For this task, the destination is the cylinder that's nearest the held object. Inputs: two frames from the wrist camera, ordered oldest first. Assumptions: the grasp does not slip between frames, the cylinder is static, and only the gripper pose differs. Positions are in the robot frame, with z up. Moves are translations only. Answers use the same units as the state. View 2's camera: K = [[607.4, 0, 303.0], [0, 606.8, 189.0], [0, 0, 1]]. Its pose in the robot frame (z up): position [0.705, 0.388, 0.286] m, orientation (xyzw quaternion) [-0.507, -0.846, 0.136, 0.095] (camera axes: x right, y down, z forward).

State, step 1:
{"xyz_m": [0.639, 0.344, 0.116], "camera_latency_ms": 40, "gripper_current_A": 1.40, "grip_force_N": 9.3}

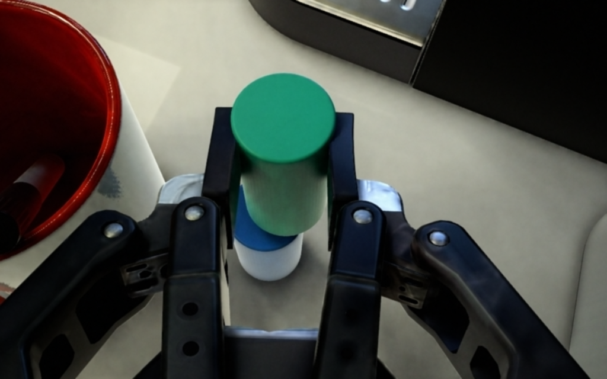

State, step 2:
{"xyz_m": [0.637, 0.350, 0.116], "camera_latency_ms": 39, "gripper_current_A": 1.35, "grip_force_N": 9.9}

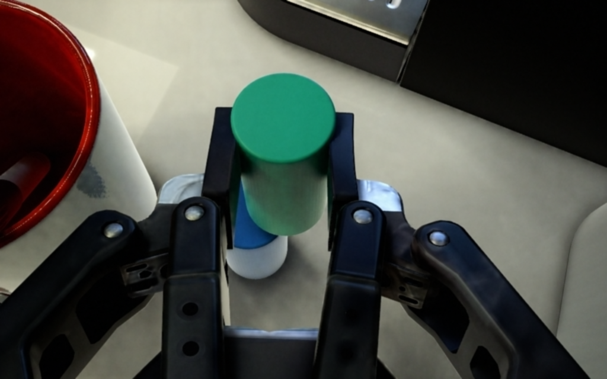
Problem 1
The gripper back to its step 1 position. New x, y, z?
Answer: [0.639, 0.344, 0.116]
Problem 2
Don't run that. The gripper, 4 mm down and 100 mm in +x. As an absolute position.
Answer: [0.737, 0.350, 0.112]
